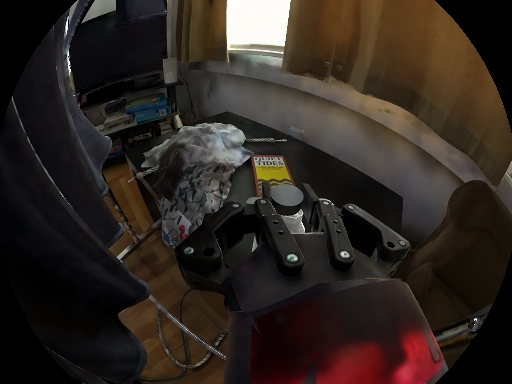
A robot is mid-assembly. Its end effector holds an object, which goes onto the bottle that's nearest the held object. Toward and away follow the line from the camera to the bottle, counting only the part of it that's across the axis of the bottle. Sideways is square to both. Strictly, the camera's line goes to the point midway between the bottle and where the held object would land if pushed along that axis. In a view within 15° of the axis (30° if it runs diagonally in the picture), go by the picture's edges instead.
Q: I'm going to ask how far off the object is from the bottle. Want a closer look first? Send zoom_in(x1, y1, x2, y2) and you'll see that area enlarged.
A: zoom_in(230, 150, 330, 250)
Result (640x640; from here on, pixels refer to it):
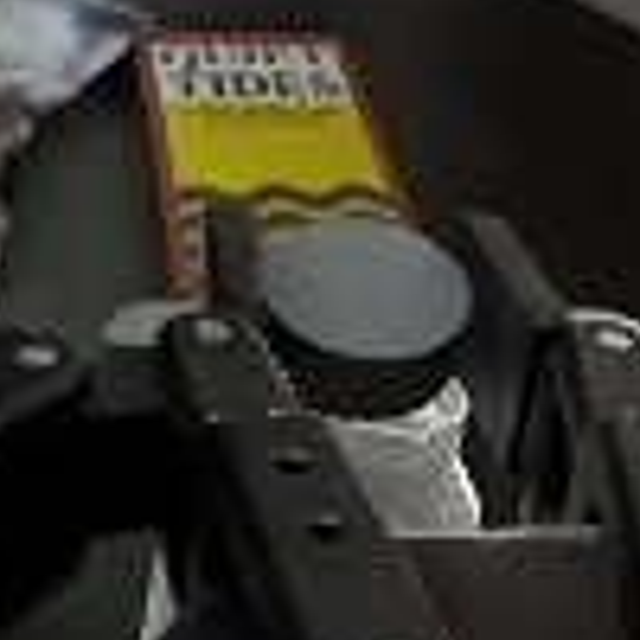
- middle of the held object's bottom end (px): (354, 346)
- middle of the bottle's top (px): (394, 375)
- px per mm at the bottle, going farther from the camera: 4.9
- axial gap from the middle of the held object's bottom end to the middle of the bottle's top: 4.2 mm
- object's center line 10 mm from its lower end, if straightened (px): (368, 298)
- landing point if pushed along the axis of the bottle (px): (348, 365)
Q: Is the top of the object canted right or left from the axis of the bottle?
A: left
